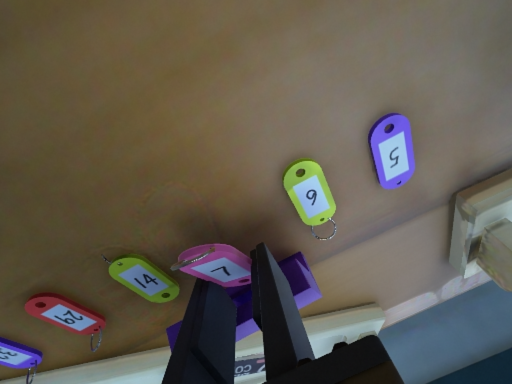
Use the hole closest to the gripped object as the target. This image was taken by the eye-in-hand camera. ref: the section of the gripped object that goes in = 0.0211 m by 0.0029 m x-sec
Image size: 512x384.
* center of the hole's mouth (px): (252, 293)
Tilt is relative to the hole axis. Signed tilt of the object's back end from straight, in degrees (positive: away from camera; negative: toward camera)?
+3°
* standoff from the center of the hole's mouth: 6.5 mm
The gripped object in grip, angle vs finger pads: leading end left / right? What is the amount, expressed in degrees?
0 degrees
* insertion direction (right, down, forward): [0.32, 0.40, 0.86]
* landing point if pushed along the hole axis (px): (253, 282)
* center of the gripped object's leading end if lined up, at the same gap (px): (248, 292)
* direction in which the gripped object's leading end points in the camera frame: [0.36, 0.44, 0.82]
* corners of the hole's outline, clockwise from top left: (231, 300), (271, 278), (274, 287), (234, 308)
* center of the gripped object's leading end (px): (248, 280)
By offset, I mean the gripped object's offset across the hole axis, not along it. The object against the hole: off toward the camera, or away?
away
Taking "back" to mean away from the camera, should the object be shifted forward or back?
forward
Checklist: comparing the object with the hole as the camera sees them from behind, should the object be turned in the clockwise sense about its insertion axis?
No
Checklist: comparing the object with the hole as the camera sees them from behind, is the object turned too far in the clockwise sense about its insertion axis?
Yes
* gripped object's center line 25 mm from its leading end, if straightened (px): (227, 271)
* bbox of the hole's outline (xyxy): [231, 278, 274, 308]
